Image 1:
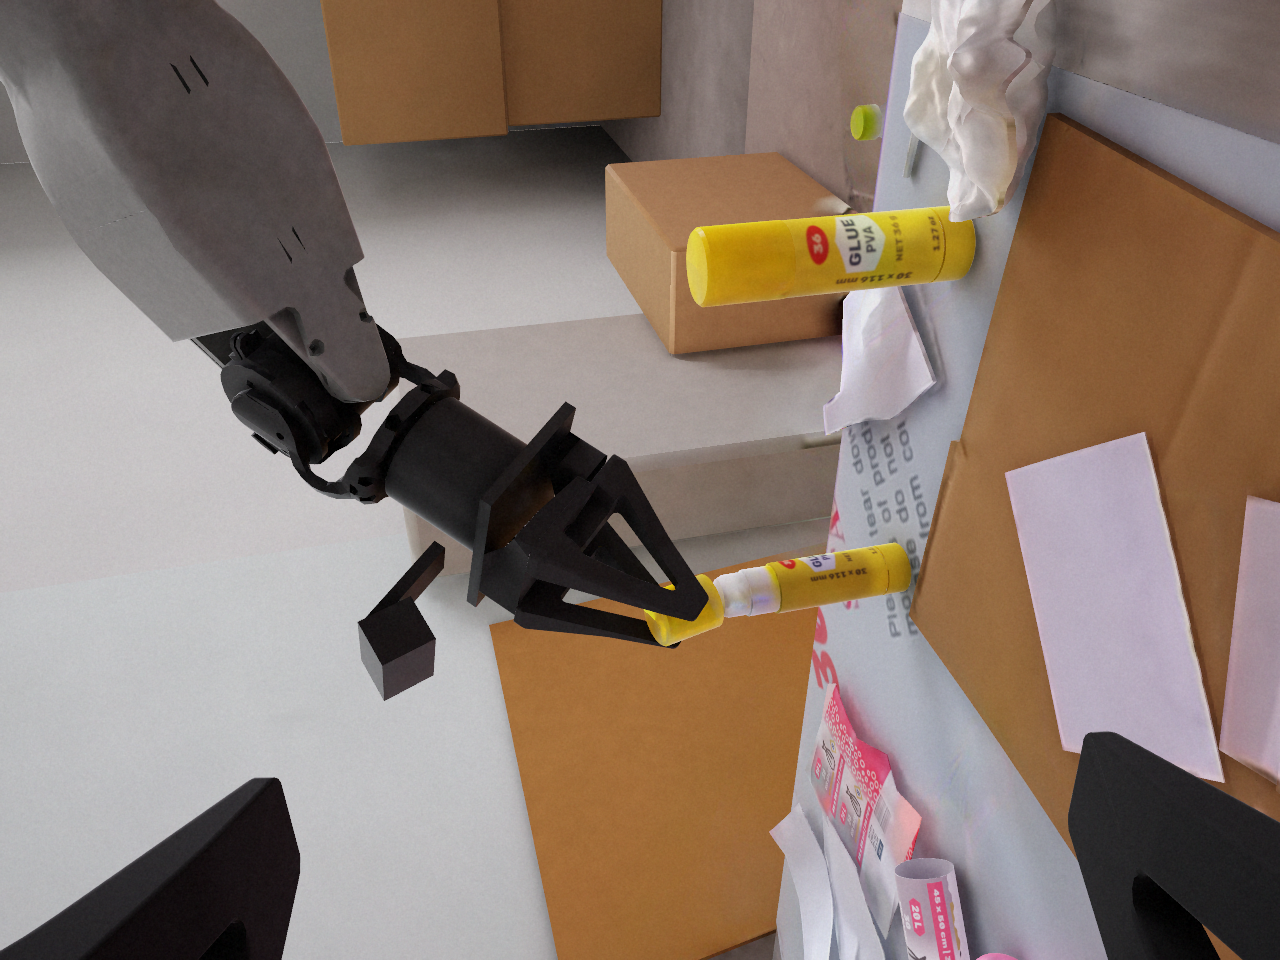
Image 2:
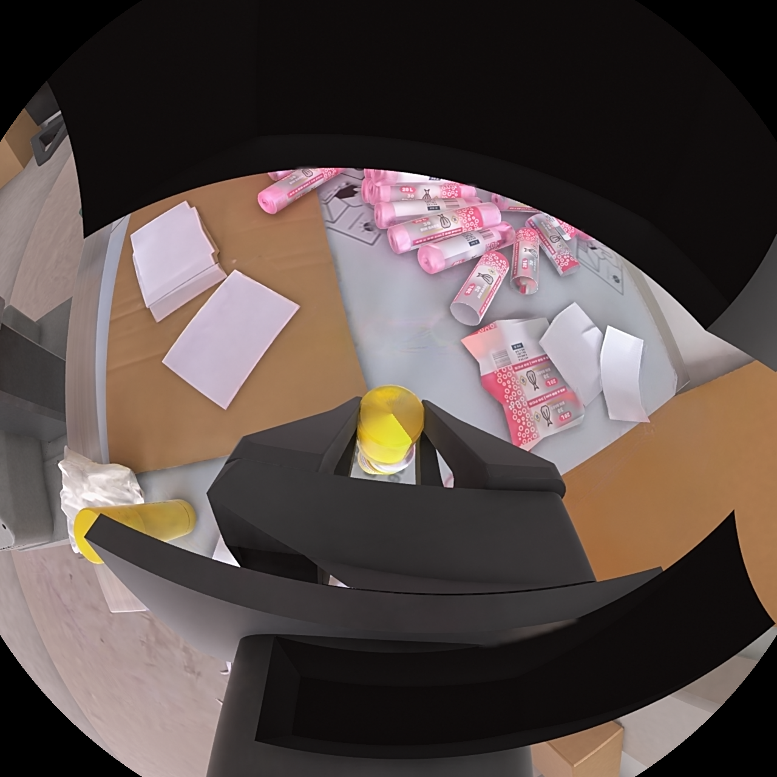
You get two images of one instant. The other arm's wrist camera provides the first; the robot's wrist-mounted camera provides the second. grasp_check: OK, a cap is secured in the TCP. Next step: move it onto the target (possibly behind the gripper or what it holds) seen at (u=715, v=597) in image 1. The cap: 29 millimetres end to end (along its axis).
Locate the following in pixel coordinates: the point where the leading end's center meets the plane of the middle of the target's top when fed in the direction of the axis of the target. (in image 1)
x=720, y=598

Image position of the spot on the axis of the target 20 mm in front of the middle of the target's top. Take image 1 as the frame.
x=675, y=604

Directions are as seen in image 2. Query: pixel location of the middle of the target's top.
x=396, y=448

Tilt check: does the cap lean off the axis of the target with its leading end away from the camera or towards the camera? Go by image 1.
away

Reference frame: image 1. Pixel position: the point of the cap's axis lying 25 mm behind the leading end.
x=662, y=617

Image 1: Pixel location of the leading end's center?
x=709, y=600

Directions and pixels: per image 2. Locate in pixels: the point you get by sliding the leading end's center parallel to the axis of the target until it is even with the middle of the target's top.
x=383, y=439

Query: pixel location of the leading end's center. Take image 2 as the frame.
x=385, y=438

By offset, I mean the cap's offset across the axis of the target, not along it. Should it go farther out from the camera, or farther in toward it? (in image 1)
Farther out from the camera, 7 mm.

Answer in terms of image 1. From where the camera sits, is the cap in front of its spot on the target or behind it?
in front

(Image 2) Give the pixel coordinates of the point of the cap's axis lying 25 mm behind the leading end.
x=390, y=417
